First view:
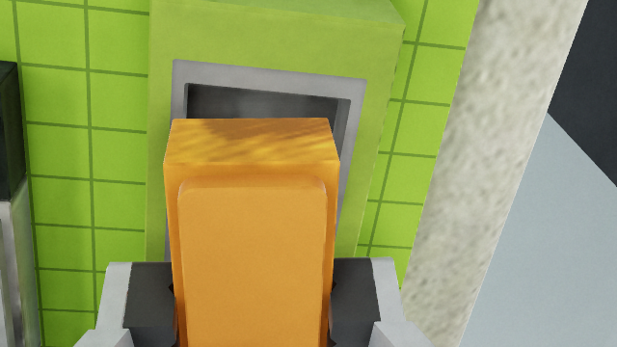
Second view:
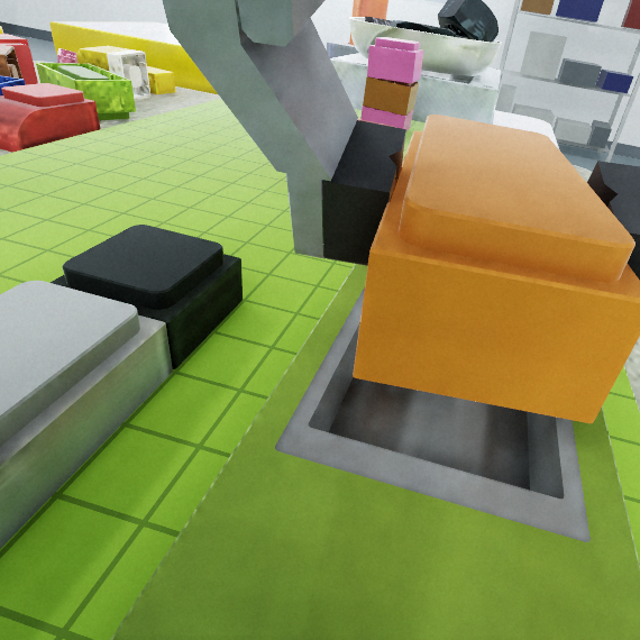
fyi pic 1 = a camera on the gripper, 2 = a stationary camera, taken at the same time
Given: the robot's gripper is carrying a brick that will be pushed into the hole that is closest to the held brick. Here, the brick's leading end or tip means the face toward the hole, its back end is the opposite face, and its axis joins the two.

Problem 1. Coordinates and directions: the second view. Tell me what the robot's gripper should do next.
Turn the brick 6° clockwise, as seen from its back end. Then slide it straight in.
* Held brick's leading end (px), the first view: [252, 244]
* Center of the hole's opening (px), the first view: [253, 221]
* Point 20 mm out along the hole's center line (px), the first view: [254, 274]
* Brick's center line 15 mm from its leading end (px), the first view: [253, 287]
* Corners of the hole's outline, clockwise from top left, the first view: [184, 82], [351, 99], [307, 329], [172, 322]
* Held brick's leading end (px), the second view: [466, 281]
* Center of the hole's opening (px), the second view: [457, 322]
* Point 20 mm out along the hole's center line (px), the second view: [480, 233]
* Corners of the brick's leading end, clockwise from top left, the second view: [400, 207], [525, 230], [593, 426], [351, 379]
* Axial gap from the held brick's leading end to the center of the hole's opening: 0.0097 m
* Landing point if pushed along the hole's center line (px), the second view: [455, 321]
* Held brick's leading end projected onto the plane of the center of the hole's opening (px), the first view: [252, 220]
